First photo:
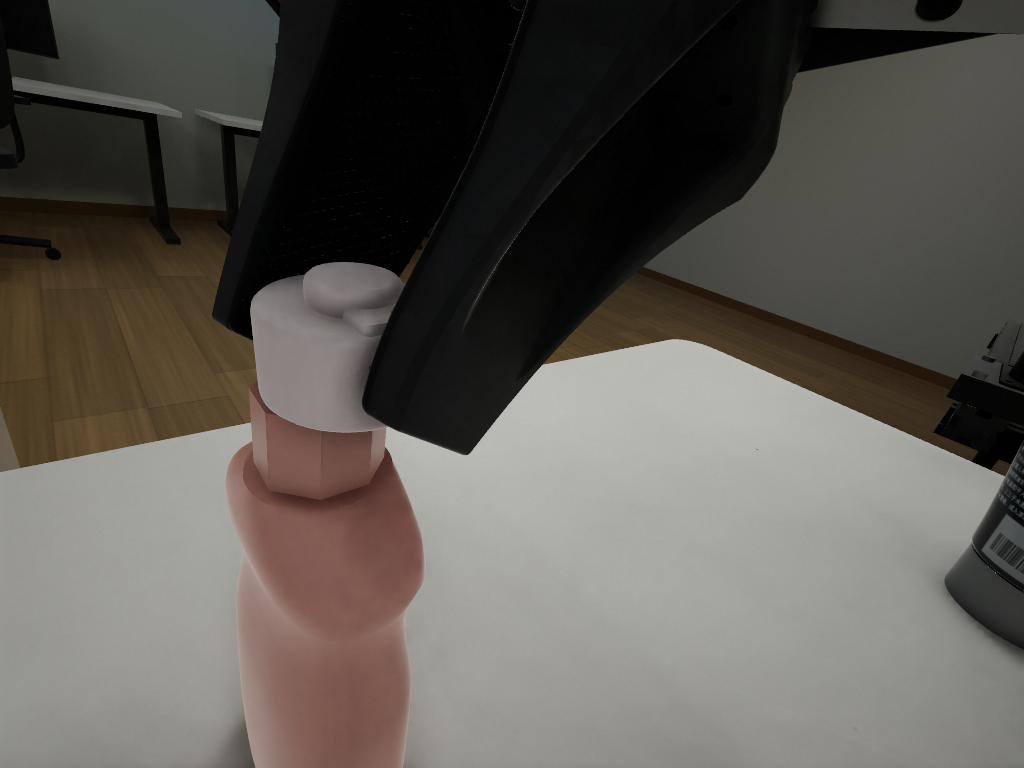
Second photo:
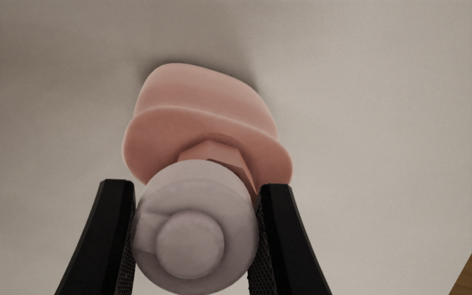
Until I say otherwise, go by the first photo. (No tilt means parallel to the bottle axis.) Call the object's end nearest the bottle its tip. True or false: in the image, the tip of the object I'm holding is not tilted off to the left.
True
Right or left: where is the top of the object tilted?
left
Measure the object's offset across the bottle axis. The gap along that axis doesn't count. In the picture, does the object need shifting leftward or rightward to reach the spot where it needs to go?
It needs shifting leftward.
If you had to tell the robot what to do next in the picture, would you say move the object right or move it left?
I'd say move it left.
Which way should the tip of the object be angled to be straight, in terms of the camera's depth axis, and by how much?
Toward the camera, 2.2°
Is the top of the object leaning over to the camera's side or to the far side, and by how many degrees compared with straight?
To the camera's side, 2.2 degrees.
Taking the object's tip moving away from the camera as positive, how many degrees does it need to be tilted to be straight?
-2.2°
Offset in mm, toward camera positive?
1 mm
